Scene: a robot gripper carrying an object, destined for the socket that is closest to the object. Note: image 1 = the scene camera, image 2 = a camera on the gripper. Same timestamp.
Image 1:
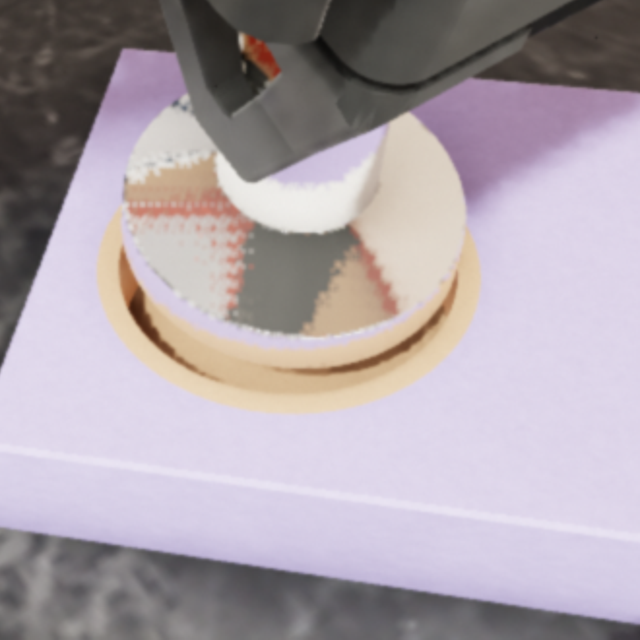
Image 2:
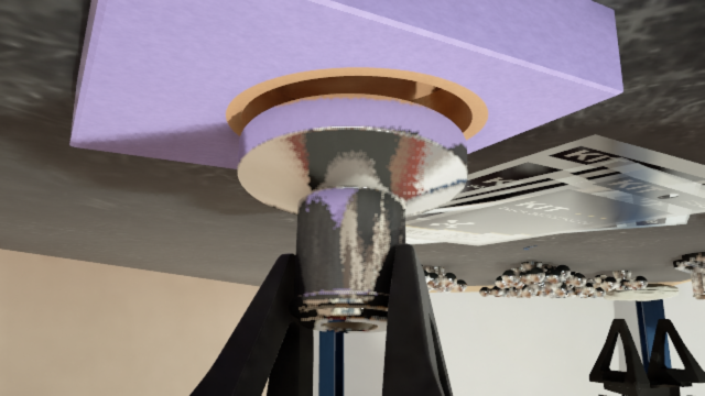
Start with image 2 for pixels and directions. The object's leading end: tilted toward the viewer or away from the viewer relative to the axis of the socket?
away
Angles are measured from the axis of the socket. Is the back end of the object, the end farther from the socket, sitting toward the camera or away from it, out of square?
Toward the camera
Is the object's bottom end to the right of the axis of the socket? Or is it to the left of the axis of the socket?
left
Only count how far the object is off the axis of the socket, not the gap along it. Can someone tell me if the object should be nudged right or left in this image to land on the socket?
It should be nudged right.
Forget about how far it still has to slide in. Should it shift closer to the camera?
Yes
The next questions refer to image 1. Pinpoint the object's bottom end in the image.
x=290, y=222
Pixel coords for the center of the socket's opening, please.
x=286, y=259
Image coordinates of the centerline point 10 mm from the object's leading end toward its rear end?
x=295, y=184
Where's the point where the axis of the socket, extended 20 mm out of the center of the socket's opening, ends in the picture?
x=287, y=172
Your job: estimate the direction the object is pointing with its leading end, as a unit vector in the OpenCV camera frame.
[-0.03, 0.69, 0.73]
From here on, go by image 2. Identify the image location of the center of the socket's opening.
x=356, y=125
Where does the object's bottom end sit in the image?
x=352, y=154
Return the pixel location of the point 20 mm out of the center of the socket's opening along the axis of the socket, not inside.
x=357, y=202
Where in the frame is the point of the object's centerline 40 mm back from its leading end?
x=350, y=313
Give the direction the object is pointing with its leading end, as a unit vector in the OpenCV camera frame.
[0.02, -0.93, 0.38]
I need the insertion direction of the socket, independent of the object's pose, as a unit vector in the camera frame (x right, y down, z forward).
[0.00, -0.97, 0.22]
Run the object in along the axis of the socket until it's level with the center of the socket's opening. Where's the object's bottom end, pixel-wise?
x=352, y=126
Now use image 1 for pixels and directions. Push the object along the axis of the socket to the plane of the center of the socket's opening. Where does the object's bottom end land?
x=289, y=253
